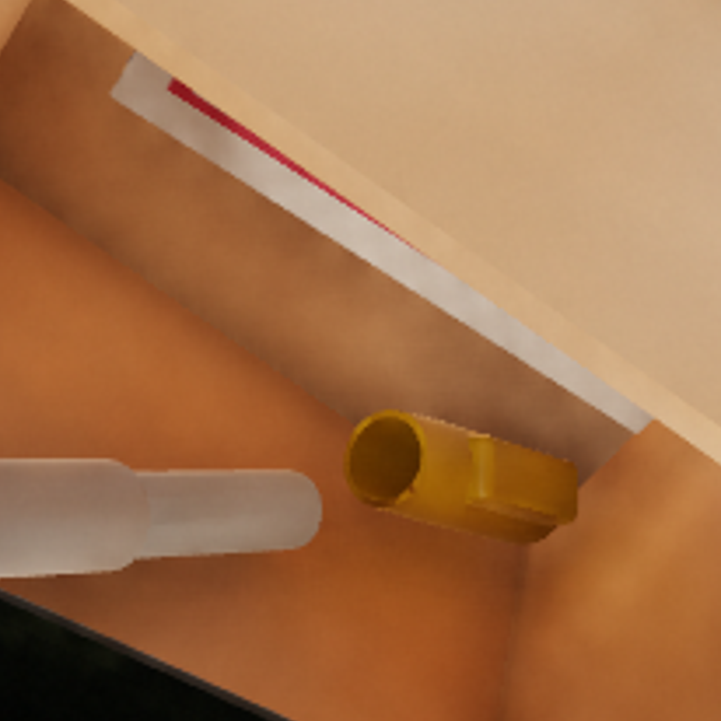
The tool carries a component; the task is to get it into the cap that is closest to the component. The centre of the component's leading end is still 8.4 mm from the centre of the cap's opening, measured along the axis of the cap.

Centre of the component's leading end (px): [289, 509]
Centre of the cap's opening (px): [385, 458]
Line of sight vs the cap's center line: 34.1 degrees
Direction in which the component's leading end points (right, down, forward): [0.68, -0.04, 0.74]
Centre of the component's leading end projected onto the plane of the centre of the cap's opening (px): [339, 521]
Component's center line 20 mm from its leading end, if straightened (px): [158, 479]

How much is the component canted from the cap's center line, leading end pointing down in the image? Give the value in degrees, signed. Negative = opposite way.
-8.7

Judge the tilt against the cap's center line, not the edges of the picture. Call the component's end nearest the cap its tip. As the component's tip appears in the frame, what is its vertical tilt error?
Tip tilted up

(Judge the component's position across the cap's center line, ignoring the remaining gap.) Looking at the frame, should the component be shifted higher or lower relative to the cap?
Higher

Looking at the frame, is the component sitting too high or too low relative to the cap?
Too low

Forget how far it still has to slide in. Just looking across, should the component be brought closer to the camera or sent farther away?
closer
